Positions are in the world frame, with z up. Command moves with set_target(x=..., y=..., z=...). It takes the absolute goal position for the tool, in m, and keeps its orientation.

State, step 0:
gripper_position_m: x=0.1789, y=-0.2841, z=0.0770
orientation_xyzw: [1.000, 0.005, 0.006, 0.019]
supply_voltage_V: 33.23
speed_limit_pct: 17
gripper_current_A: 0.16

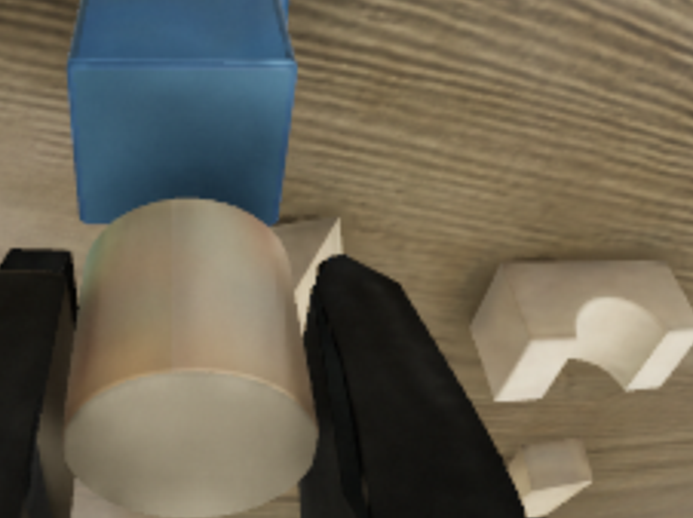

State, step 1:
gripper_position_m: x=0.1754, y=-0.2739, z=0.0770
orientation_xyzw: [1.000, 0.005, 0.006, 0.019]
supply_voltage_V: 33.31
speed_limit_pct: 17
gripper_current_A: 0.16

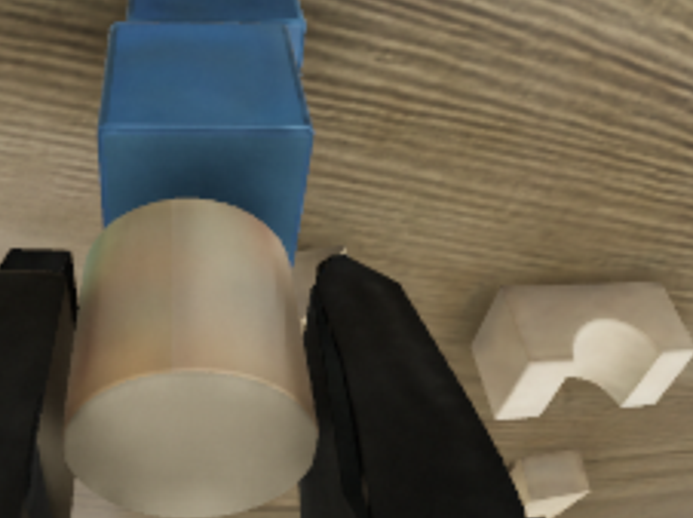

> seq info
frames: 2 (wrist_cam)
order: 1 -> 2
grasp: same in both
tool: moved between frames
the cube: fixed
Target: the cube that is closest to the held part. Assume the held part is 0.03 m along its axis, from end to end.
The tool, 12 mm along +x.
set_target(x=0.1874, y=-0.2739, z=0.0770)
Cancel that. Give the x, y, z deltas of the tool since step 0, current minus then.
x=-0.0035, y=0.0102, z=0.0000
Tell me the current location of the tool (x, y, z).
x=0.1754, y=-0.2739, z=0.0770
